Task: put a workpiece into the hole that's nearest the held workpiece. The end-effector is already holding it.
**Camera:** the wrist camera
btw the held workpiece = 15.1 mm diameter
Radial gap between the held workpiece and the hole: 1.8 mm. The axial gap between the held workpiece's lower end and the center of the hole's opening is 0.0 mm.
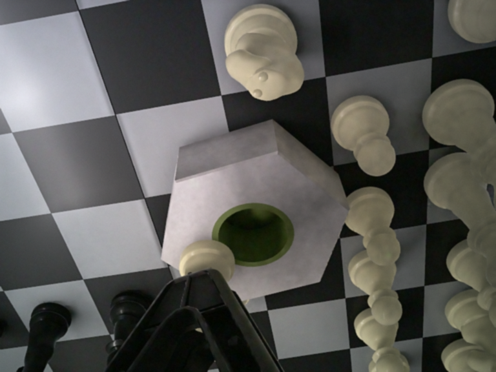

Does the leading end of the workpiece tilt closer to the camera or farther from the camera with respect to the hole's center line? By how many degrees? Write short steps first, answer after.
If it were straight, the workpiece would be seen about 42° from end-on
It's seen about 42° from end-on
Its back end leans 42 - 42 = 0°
Answer: 0°
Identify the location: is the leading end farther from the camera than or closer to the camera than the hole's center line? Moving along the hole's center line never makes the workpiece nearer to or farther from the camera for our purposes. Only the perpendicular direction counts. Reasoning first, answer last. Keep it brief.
Leading end at (207, 260), hole at (253, 236)
Gap along the axis ≈ 0.0 mm
Pushed straight in, it lands at (207, 259)
Its miss has a component of 22.7 px farther from the camera
Scale that way ≈ 2.79 px/mm
Offset = 22.7 / 2.79 = 8.1 mm
Answer: Farther
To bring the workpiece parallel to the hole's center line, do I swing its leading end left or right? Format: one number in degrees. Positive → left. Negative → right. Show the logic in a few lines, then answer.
Leading end at (207, 260)
10 mm back along its center line: (206, 286)
If it were straight, that would be at (206, 286)
The difference has a component of 0.0 px left
At about 3.85 px/mm, that's 0.0 / 3.85 = 0.0 mm
Its back end leans asin(0.0 / 10) = 0° that way
Answer: 0
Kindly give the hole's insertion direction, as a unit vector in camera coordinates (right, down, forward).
[-0.04, -0.56, 0.83]
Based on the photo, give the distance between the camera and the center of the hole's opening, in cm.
14.0 cm
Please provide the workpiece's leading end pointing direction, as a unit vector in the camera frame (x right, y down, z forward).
[-0.04, -0.56, 0.83]
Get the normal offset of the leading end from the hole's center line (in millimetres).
15.0 mm
